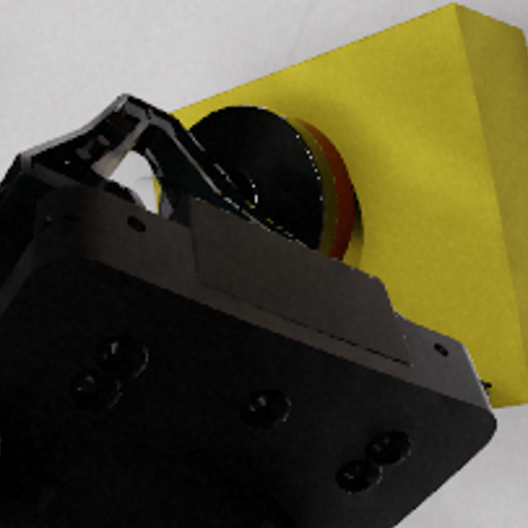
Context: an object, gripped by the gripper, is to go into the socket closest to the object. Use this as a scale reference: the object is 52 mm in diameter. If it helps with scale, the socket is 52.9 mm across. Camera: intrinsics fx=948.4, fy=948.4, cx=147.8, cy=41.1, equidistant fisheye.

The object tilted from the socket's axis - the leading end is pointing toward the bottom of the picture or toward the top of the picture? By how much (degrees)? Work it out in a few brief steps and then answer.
Leading end at [273, 210]
30 mm back along its center line: [197, 209]
If it were straight, that would be at [195, 208]
The difference has a component of 1.4 px toward the bottom of the picture
At about 4.24 px/mm, that's 1.4 / 4.24 = 0.3 mm
Its rear end leans asin(0.3 / 30) = 1° that way, so its leading end points toward the top of the picture
Final answer: 1° up

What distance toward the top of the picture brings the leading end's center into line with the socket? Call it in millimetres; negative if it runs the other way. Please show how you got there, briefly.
Leading end at [273, 210], socket at [277, 234]
Gap along the axis ≈ 0.9 mm
Pushed straight in, it lands at [275, 210]
Its miss has a component of 24.8 px toward the top of the picture
Scale that way ≈ 3.84 px/mm
Offset = 24.8 / 3.84 = 6.5 mm
Final answer: -6.5
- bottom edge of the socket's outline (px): [275, 336]
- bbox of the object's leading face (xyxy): [201, 115, 354, 304]
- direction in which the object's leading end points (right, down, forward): [0.69, 0.14, 0.71]
